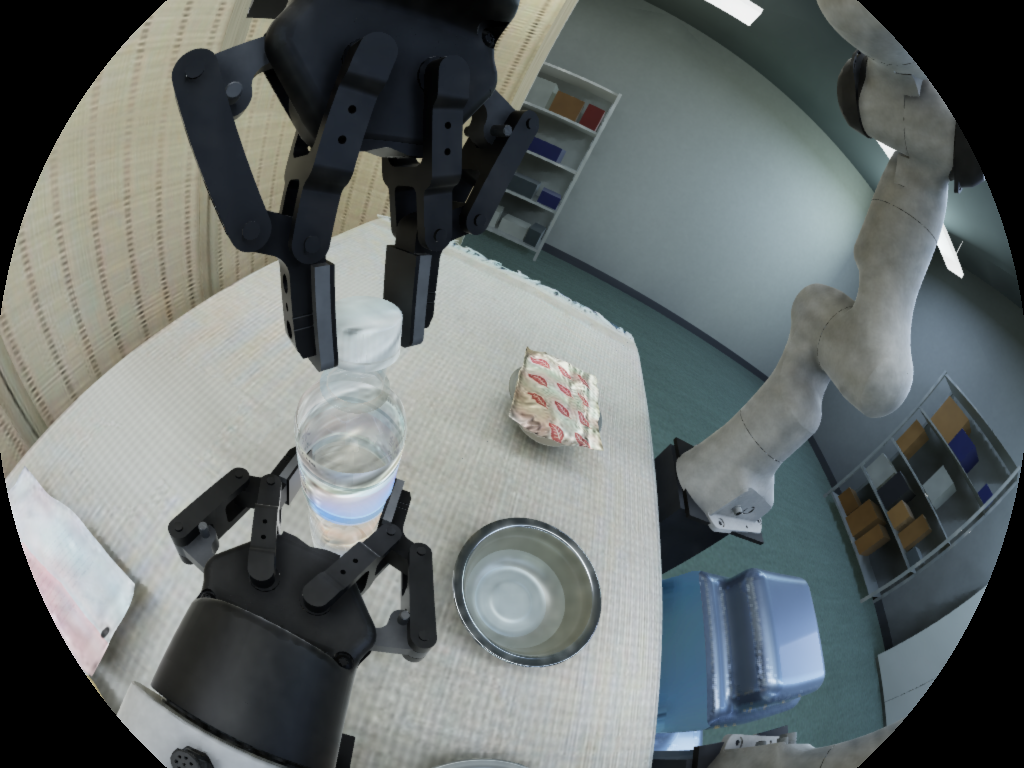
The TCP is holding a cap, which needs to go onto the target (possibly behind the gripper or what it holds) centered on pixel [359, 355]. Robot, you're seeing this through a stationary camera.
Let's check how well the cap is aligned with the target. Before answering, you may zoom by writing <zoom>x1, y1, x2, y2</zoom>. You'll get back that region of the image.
<zoom>290, 300, 410, 420</zoom>
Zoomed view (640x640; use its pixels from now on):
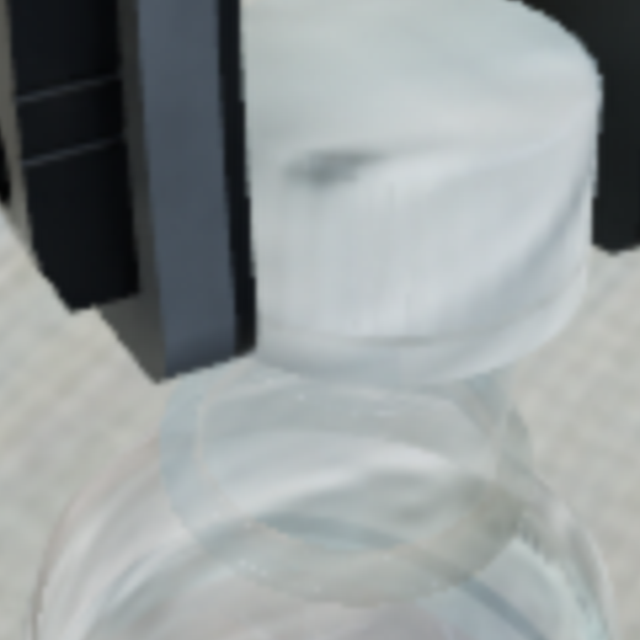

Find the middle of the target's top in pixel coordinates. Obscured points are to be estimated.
(368, 296)

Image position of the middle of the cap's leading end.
(383, 263)

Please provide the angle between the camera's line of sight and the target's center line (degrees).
49 degrees

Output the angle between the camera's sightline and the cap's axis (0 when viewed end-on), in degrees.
58 degrees

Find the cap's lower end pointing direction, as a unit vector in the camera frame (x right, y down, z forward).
[-0.24, 0.79, 0.57]

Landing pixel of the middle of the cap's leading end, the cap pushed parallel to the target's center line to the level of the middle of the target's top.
(375, 315)

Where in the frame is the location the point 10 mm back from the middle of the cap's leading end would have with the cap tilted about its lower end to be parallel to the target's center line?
(402, 154)

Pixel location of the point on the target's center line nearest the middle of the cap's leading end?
(377, 244)

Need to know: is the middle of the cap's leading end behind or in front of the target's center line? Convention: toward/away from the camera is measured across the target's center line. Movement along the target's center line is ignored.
in front

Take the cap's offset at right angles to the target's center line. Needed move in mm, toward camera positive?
-2.0 mm

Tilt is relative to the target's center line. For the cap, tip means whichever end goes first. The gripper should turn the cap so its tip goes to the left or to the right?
So the tip goes to the left.

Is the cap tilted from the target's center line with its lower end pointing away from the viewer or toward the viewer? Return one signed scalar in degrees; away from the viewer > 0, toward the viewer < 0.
-7

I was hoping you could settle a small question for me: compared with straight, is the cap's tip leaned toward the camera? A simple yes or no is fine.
Yes
